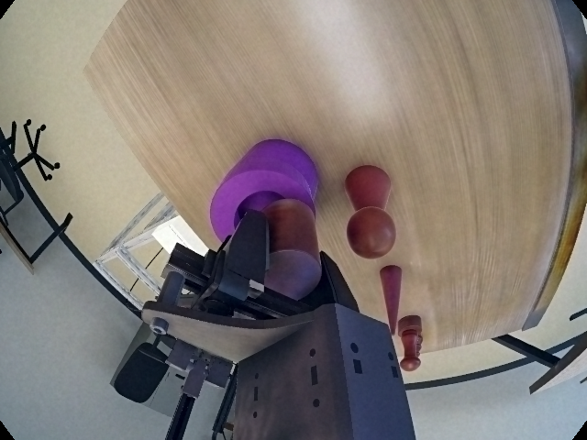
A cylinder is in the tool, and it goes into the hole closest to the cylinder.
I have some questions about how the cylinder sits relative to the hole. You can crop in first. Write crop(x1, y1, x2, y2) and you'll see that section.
crop(170, 180, 340, 350)
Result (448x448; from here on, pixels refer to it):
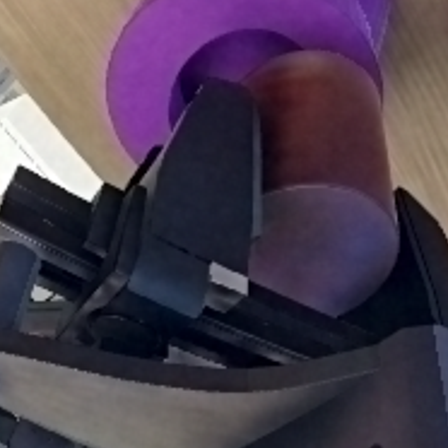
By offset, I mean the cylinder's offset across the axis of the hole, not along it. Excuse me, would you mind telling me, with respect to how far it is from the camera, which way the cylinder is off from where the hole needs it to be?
Too near the camera
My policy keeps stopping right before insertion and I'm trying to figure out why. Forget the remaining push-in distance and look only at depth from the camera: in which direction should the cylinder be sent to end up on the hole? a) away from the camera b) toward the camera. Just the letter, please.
a
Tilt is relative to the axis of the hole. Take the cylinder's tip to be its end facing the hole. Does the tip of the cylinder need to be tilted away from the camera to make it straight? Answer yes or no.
yes
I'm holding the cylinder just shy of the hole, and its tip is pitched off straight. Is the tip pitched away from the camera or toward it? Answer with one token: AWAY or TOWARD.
TOWARD
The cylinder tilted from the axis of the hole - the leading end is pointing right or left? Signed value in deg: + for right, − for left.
0
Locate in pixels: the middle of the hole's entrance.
(242, 106)
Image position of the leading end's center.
(297, 127)
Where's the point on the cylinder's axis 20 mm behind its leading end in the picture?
(295, 190)
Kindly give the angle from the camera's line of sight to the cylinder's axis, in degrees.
39
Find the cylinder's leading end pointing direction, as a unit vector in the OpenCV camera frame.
[-0.02, -0.60, 0.80]
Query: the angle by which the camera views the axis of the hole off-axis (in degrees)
32
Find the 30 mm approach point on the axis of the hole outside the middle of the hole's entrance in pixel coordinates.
(232, 183)
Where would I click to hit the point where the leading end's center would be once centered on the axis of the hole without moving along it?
(238, 137)
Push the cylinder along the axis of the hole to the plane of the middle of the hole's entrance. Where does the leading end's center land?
(297, 97)
